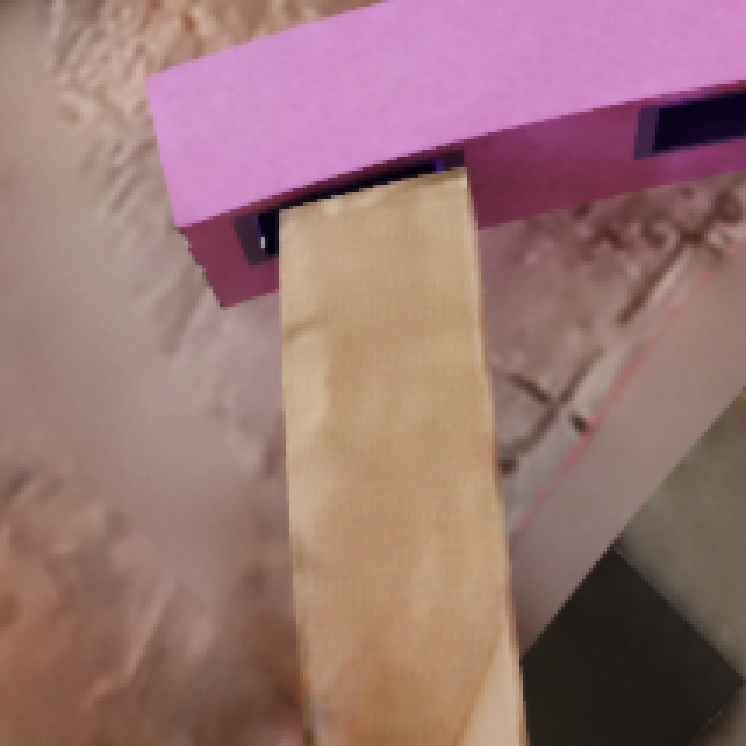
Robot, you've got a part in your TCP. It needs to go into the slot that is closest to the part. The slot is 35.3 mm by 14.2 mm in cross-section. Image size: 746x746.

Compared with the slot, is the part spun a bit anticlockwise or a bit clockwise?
anticlockwise

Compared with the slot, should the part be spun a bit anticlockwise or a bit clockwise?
clockwise

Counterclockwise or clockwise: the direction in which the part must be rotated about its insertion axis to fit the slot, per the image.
clockwise

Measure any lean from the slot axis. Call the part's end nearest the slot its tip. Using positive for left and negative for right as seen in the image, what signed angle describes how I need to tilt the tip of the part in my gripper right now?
11°

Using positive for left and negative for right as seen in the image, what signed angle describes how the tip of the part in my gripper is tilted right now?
-11°

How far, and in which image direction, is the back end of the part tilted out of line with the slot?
11° to the left

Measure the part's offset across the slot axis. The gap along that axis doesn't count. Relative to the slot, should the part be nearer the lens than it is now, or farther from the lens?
Farther

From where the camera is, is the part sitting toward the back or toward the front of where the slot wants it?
front

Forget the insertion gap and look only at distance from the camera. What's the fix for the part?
Move it away from the camera.

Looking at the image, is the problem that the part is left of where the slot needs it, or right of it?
It's right of it.

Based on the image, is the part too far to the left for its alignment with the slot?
No

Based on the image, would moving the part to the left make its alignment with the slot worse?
No
